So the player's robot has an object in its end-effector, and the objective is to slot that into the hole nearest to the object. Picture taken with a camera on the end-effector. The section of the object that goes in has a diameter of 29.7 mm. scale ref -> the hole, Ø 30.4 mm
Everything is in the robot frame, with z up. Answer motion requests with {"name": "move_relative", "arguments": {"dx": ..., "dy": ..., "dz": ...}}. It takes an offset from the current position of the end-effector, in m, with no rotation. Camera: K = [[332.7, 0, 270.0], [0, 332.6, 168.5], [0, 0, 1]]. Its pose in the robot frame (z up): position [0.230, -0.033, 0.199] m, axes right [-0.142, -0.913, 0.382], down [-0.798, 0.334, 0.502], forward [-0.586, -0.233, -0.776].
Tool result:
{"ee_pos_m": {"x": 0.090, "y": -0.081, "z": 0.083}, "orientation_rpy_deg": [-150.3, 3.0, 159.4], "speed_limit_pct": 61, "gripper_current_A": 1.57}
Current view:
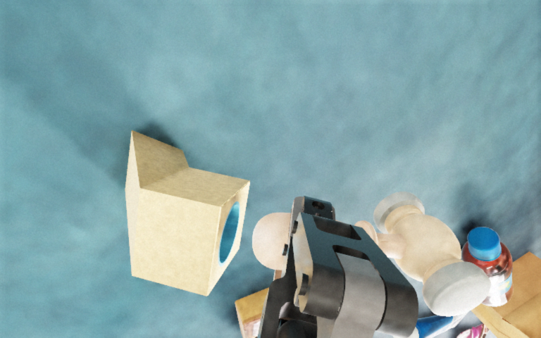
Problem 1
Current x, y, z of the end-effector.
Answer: {"x": 0.090, "y": -0.081, "z": 0.083}
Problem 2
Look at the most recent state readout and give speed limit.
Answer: 61%
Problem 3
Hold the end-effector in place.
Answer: {"name": "move_relative", "arguments": {"dx": 0.000, "dy": 0.000, "dz": 0.000}}
